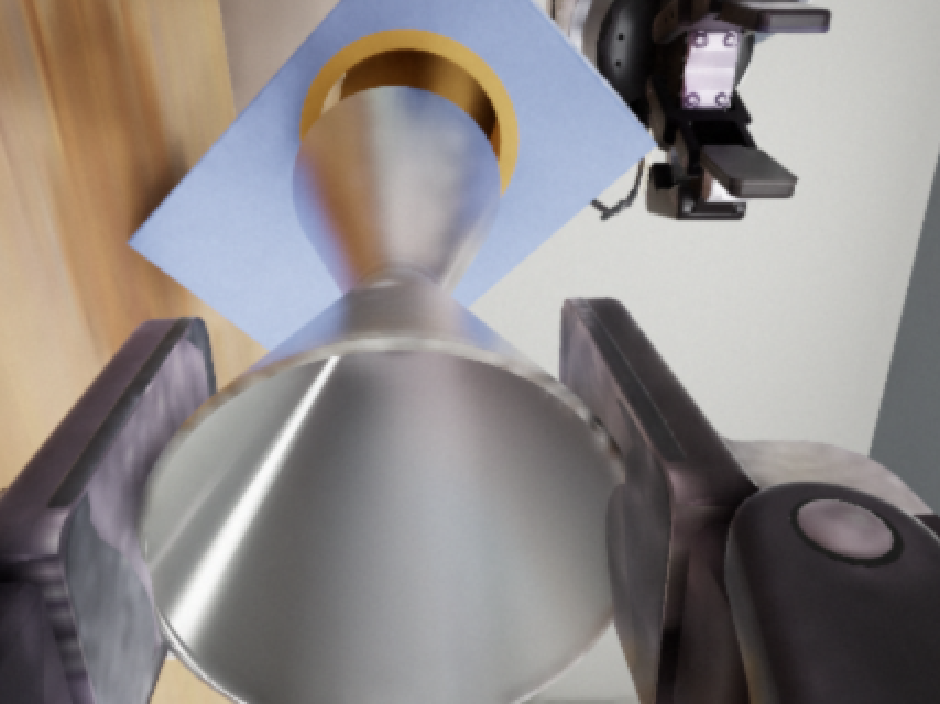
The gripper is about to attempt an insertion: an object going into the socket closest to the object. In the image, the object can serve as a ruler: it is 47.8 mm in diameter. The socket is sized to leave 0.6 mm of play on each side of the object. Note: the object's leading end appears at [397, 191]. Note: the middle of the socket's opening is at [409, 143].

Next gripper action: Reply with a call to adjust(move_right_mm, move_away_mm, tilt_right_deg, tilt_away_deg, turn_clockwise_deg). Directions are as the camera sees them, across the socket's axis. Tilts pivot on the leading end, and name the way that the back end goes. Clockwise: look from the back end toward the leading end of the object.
adjust(-0.1, -2.0, -4, 6, 0)
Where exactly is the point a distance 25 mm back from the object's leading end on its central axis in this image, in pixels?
[397, 225]
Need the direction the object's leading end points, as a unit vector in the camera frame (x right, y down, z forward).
[-0.10, -0.38, 0.92]
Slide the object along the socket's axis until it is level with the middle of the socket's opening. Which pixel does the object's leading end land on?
[408, 150]
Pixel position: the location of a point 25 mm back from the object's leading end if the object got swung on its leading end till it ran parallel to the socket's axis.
[386, 235]
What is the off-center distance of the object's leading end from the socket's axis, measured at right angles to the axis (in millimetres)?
2.1
